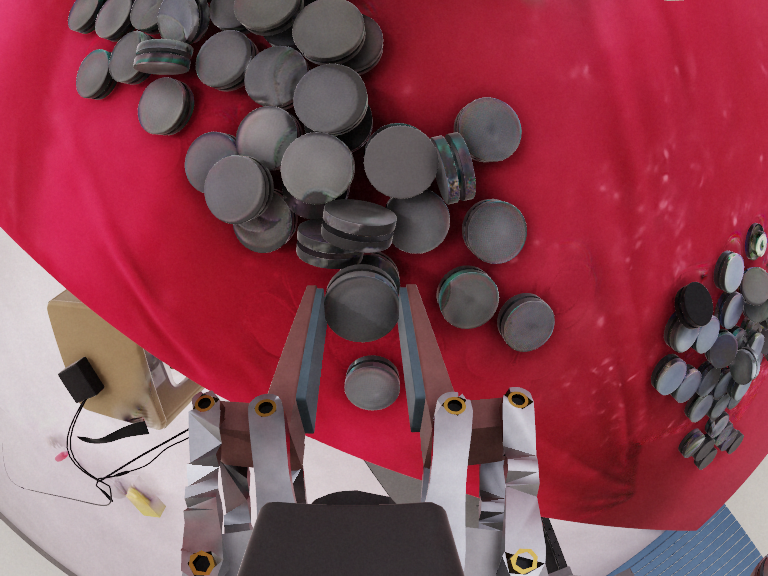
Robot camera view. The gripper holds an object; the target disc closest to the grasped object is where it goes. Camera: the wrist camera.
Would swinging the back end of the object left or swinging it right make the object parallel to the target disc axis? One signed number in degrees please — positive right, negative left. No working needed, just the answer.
-4
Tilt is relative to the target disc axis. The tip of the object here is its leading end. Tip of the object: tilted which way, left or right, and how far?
4° to the left
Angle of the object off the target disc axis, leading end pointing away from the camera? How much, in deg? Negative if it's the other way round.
-6
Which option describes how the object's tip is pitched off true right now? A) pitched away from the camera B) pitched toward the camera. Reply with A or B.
B
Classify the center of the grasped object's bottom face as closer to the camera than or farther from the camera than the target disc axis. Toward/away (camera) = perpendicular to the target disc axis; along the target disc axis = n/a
closer
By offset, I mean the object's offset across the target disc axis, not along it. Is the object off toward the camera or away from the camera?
toward the camera
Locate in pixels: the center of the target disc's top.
[368, 286]
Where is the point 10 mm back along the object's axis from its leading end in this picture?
[361, 307]
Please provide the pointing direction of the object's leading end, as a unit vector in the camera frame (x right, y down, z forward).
[-0.06, -0.44, 0.90]
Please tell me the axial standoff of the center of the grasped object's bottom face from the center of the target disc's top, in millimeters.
20.0 mm
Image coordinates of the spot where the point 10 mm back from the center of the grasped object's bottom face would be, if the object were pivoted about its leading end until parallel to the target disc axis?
[360, 305]
